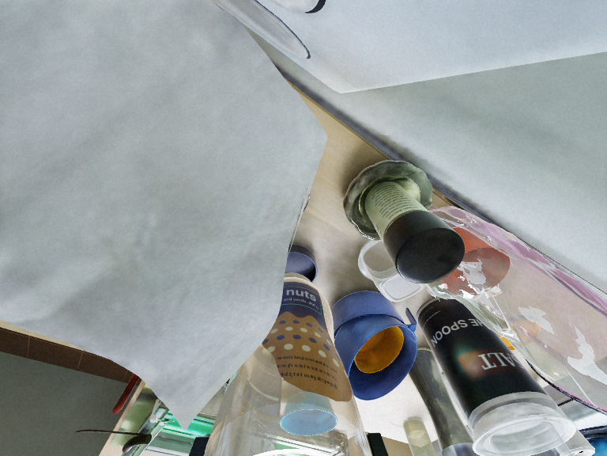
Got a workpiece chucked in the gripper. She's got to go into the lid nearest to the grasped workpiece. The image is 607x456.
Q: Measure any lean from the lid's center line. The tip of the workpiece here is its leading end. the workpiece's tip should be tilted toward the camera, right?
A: yes

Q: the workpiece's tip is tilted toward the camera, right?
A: no

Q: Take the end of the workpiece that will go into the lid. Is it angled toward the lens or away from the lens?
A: Away from the lens

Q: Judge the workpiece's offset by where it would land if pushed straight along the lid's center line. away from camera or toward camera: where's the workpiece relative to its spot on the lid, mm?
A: away from camera, 16 mm

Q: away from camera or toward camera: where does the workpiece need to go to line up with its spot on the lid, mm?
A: toward camera, 16 mm
